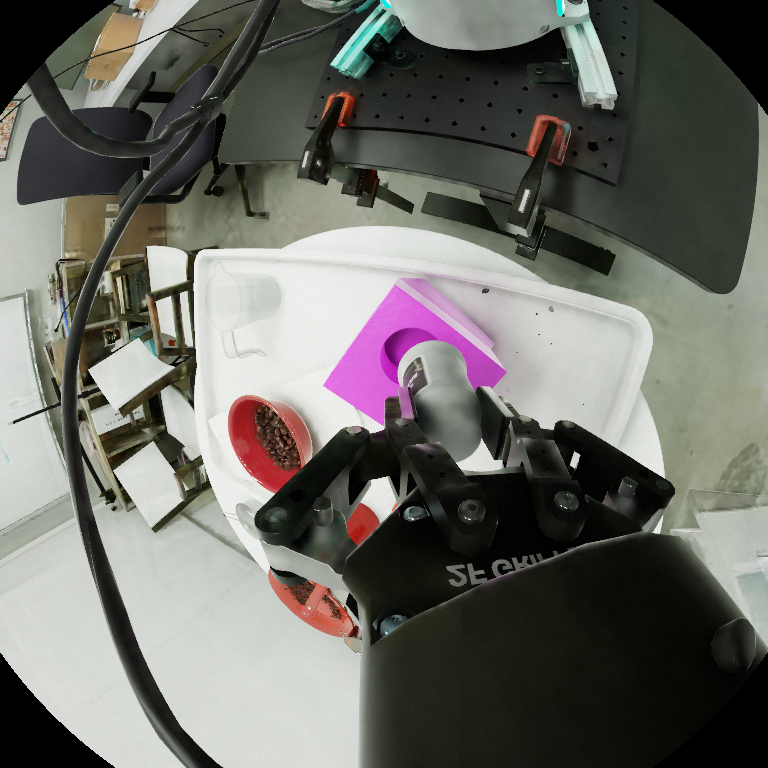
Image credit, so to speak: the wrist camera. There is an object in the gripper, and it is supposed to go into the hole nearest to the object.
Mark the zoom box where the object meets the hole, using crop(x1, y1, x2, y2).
crop(310, 250, 540, 480)
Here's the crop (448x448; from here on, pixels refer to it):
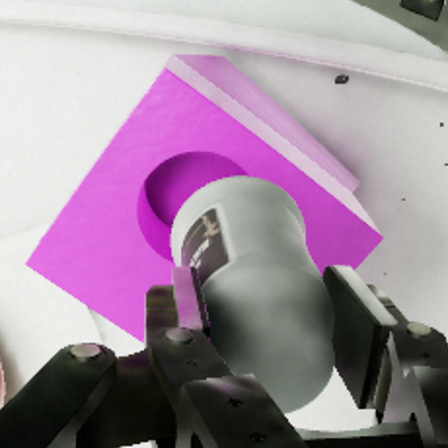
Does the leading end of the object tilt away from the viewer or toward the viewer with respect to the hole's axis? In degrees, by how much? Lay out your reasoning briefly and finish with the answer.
Leading end at (237, 237)
50 mm back along its center line: (264, 327)
If it were straight, that would be at (247, 309)
The difference has a component of 20.2 px away from the viewer
At about 3.41 px/mm, that's 20.2 / 3.41 = 5.9 mm
Its tail end leans asin(5.9 / 50) = 7° that way, so its leading end points toward the viewer
Answer: toward, 7°
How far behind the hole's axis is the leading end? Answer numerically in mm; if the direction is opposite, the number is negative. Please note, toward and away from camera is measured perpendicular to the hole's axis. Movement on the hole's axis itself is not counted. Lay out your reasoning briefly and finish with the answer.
Leading end at (237, 237), hole at (198, 211)
Gap along the axis ≈ 34.7 mm
Pushed straight in, it lands at (232, 203)
Its miss has a component of 5.9 px toward the viewer
Scale that way ≈ 2.5 px/mm
Offset = 5.9 / 2.5 = 2.4 mm
Answer: -2.4
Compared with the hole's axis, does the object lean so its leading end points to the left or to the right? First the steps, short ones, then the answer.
Leading end at (237, 237)
50 mm back along its center line: (264, 327)
If it were straight, that would be at (247, 309)
The difference has a component of 16.3 px to the right
At about 3.88 px/mm, that's 16.3 / 3.88 = 4.2 mm
Its tail end leans asin(4.2 / 50) = 5° that way, so its leading end points to the left
Answer: left
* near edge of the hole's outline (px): (193, 151)
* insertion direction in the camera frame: [0.08, -0.40, 0.91]
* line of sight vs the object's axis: 29°
